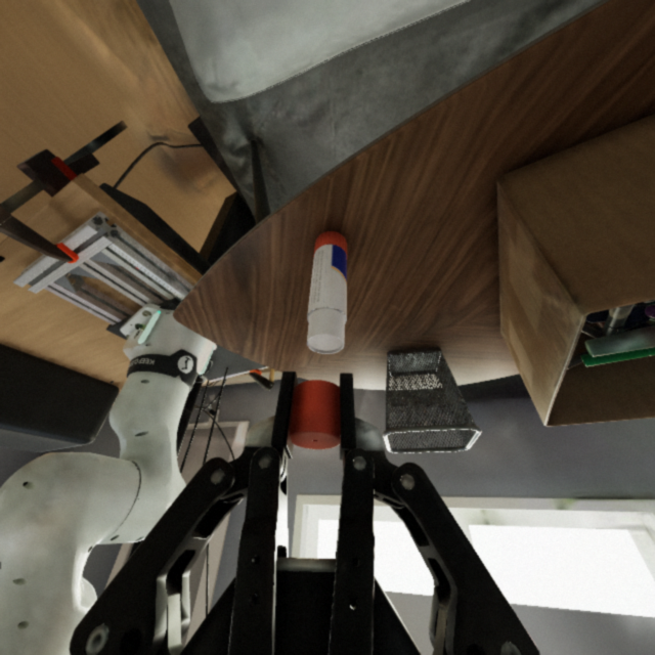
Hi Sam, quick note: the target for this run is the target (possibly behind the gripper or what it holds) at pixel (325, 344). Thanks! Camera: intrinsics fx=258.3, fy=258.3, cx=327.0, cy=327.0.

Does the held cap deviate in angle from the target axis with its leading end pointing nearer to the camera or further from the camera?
further

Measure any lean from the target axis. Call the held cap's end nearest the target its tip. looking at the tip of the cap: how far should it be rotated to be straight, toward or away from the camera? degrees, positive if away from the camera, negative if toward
-7°

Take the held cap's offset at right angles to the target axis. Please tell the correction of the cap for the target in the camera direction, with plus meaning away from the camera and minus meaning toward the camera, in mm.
-2 mm

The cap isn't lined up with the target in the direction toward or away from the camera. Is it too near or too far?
Too far
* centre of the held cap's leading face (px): (318, 392)
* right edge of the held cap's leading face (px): (342, 393)
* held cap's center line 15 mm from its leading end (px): (316, 418)
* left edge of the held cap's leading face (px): (294, 390)
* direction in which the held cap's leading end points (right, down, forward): [0.04, -0.73, 0.68]
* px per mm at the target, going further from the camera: 0.9
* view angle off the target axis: 58 deg
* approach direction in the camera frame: [0.04, -0.81, 0.58]
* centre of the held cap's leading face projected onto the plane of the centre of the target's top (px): (321, 346)
